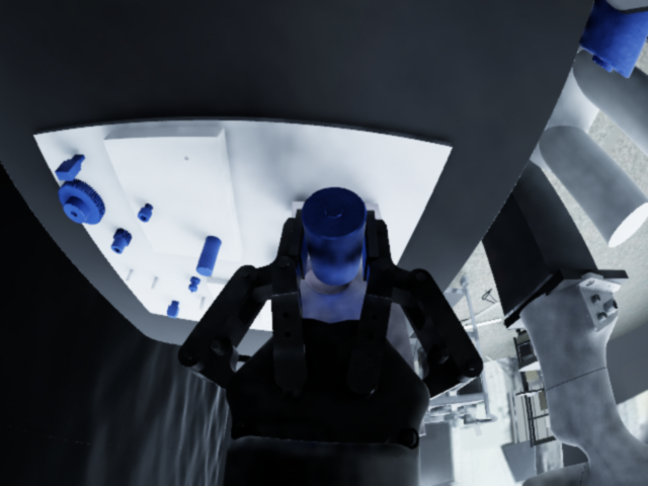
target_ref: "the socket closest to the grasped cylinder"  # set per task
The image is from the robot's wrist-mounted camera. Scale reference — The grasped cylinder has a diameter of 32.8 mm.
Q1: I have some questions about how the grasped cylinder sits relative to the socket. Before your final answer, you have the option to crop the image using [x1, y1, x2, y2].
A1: [210, 170, 390, 350]
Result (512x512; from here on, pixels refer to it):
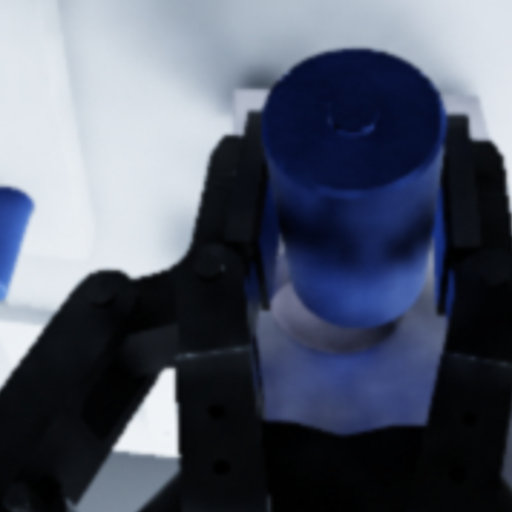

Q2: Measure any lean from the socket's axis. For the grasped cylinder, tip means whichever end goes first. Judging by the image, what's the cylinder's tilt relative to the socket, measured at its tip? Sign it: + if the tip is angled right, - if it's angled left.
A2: 6°

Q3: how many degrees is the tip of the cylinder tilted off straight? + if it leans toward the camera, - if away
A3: -10°

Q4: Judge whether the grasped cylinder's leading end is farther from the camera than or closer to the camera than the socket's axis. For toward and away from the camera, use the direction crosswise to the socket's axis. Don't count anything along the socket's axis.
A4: farther
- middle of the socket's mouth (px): (337, 291)
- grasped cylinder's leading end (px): (358, 265)
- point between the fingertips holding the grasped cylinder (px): (358, 162)
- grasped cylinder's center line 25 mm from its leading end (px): (356, 213)
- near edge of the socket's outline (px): (324, 351)
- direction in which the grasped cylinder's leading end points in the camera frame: [0.05, 0.50, 0.87]
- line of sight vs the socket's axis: 33 deg
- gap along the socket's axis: 5.5 mm
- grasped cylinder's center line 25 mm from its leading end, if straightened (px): (372, 199)
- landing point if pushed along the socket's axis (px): (355, 278)
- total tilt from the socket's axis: 12 deg
